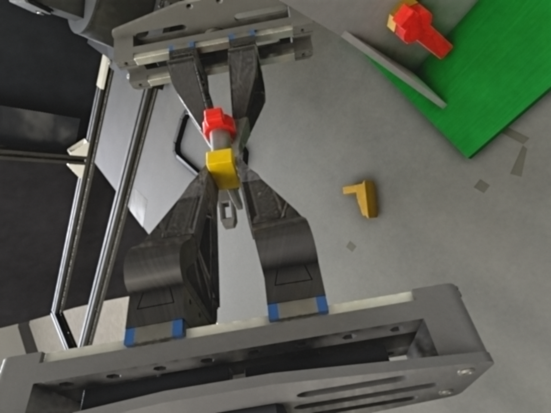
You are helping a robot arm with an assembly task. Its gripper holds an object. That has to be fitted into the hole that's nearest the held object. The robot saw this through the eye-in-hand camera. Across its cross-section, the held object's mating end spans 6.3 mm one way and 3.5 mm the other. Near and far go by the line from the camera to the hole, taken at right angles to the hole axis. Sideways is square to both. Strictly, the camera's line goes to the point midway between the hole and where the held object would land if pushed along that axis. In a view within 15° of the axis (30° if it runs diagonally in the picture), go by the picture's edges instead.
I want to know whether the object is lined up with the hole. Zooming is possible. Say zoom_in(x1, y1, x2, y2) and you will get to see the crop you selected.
zoom_in(190, 150, 290, 250)
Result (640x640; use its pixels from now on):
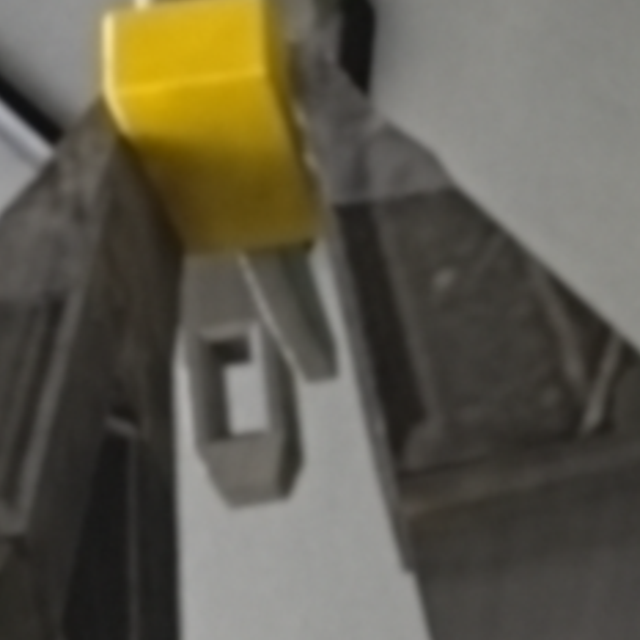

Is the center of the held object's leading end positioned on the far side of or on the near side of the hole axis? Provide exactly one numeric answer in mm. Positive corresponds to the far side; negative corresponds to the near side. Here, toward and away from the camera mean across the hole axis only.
-4.6

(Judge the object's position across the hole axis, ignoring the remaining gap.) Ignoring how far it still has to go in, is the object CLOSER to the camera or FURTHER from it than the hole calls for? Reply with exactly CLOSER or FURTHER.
CLOSER

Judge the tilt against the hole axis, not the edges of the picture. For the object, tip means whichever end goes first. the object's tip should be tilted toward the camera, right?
no

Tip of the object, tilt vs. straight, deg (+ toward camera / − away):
8°

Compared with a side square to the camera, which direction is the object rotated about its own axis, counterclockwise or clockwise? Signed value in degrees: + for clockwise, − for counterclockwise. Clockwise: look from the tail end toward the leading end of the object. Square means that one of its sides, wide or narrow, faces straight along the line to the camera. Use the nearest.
17

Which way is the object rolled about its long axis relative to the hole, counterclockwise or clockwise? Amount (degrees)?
Clockwise, 2°

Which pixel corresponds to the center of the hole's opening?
[232, 381]

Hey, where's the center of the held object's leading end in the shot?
[320, 365]

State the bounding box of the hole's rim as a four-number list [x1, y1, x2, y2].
[202, 326, 262, 436]

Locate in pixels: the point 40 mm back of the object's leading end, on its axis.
[212, 103]

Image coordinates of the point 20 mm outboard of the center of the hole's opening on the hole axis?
[177, 296]

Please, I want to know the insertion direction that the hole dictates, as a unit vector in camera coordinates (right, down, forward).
[0.10, 0.36, 0.93]

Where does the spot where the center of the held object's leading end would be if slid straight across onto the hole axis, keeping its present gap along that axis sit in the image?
[224, 368]

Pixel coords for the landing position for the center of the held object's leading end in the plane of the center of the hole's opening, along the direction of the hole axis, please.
[327, 378]
